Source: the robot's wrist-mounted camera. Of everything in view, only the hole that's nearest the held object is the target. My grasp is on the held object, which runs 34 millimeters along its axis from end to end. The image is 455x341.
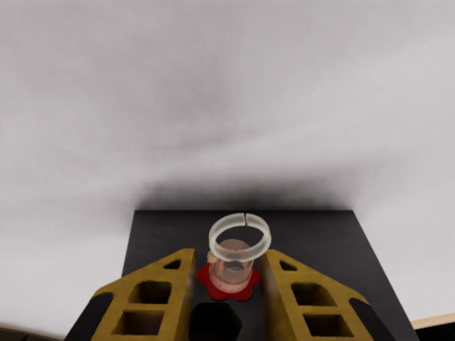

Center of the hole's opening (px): [213, 325]
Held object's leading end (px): [227, 279]
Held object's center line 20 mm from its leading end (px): [237, 246]
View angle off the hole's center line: 22°
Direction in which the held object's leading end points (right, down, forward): [-0.17, 0.79, 0.58]
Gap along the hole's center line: 27.6 mm
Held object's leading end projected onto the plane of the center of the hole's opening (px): [222, 311]
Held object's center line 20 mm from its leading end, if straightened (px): [233, 249]

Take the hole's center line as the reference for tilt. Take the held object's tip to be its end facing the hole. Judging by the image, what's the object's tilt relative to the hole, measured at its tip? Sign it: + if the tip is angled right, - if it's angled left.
-4°

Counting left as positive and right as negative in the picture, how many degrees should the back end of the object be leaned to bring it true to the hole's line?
4°

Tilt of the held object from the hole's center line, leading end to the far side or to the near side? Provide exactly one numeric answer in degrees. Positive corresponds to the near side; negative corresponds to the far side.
5

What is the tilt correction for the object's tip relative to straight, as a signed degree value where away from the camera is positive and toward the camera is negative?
+5°

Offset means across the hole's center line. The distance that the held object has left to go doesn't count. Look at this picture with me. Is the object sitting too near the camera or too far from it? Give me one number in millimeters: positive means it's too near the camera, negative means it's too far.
-6.7 mm

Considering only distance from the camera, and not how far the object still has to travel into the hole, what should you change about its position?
Move it closer to the camera
